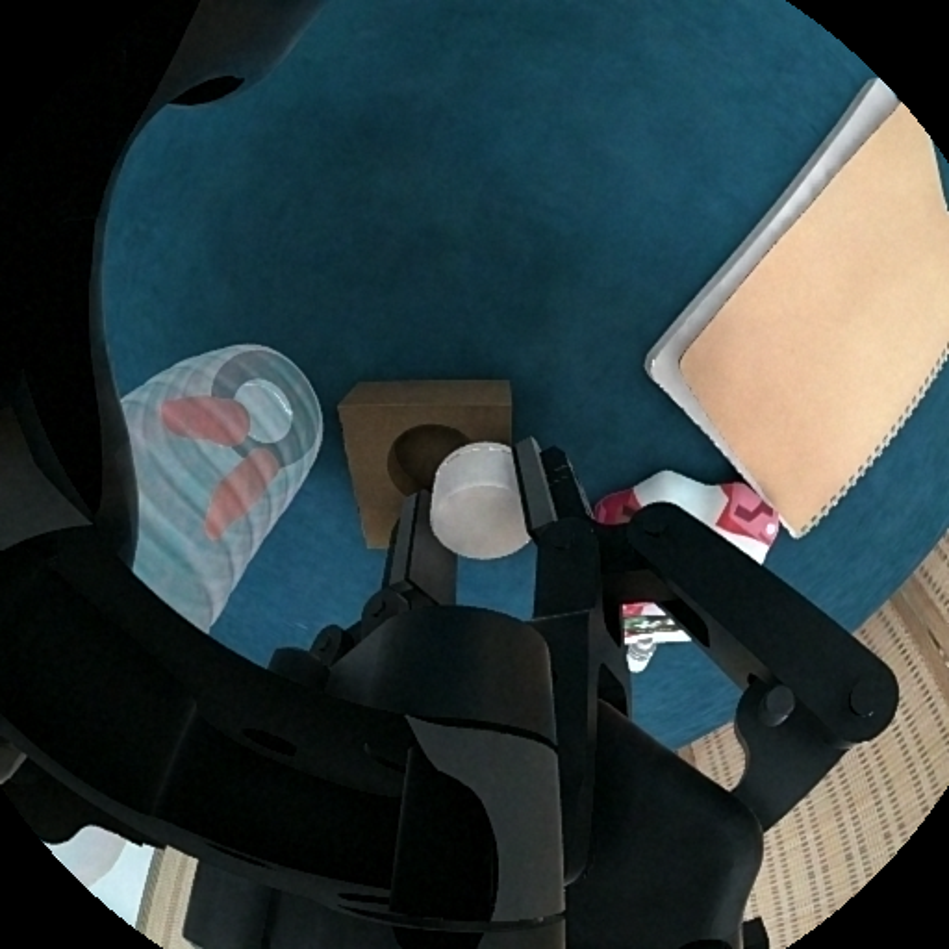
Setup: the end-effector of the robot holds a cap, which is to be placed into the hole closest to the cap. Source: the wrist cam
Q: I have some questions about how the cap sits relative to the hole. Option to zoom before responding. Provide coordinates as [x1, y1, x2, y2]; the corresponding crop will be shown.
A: [370, 310, 670, 610]
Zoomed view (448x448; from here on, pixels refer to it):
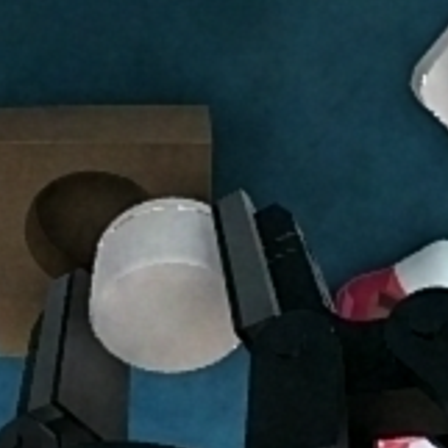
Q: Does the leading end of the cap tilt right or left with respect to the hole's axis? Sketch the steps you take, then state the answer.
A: Leading end at [169, 258]
20 mm back along its center line: [172, 322]
If it were straight, that would be at [167, 315]
The difference has a component of 6.7 px right
At about 5.16 px/mm, that's 6.7 / 5.16 = 1.3 mm
Its back end leans asin(1.3 / 20) = 4° that way, so its leading end points left
So: left
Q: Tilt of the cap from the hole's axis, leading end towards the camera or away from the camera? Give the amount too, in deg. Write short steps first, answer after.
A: If it were straight, the cap would be seen about 33° from end-on
It's seen about 38° from end-on
Its back end leans 38 - 33 = 5° away from the camera, so its leading end points towards the camera
So: towards, 5°
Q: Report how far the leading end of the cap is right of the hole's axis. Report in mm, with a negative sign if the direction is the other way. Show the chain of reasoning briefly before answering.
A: Leading end at [169, 258], hole at [95, 236]
Gap along the axis ≈ 5.7 mm
Pushed straight in, it lands at [170, 245]
Its miss has a component of 75.4 px right
Scale that way ≈ 4.38 px/mm
Offset = 75.4 / 4.38 = 17.2 mm
So: 17.2
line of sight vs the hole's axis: 32°
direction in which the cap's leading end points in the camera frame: [-0.01, -0.60, 0.80]
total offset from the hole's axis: 17.2 mm
